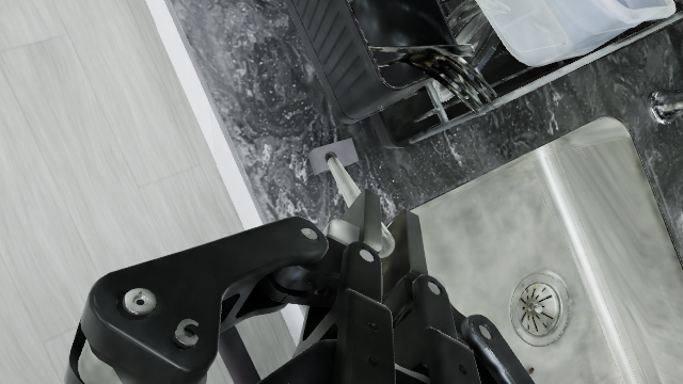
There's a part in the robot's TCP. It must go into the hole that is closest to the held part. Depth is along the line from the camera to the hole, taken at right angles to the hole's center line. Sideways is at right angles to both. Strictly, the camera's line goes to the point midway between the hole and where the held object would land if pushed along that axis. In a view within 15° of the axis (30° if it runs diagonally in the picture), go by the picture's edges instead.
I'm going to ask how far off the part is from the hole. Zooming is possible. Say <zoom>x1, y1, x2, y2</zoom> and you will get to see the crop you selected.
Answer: <zoom>290, 130, 400, 240</zoom>
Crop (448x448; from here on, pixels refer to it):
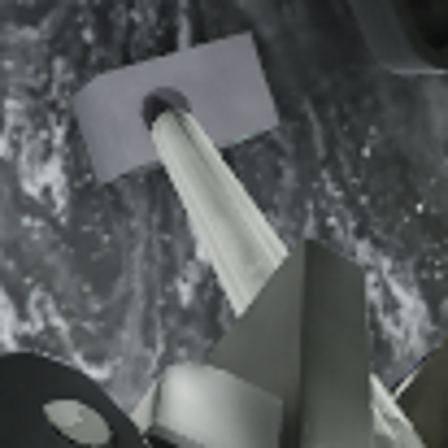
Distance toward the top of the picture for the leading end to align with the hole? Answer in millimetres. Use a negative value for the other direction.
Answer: +4.9
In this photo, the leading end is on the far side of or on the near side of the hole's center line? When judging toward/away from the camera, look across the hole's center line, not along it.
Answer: near side
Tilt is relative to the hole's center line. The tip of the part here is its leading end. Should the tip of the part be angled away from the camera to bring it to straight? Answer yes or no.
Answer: no
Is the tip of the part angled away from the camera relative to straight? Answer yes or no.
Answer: yes
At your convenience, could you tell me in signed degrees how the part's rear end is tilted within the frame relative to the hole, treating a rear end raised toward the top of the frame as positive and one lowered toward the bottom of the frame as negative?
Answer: -9°
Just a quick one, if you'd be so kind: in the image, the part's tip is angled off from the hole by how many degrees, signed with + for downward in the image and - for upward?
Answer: -9°
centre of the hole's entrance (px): (166, 112)
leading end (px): (175, 132)
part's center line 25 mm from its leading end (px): (185, 150)
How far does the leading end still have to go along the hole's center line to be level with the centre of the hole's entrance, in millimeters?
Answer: Can't tell exactly from this far: roughly 0 to 16 mm. A closer look would settle it.
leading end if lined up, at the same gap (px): (180, 103)
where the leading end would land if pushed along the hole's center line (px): (161, 140)
